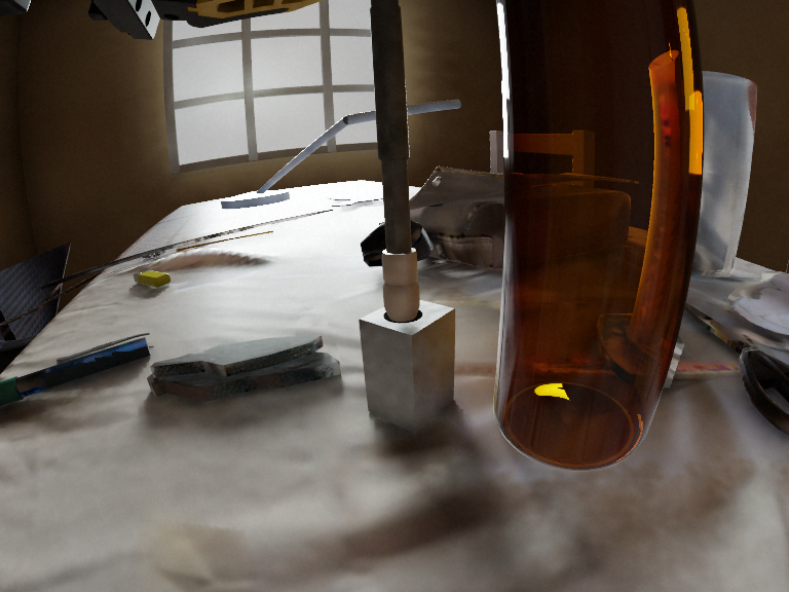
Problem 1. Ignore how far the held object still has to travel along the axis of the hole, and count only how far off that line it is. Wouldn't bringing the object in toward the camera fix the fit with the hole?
No
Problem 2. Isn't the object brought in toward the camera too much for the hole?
Yes
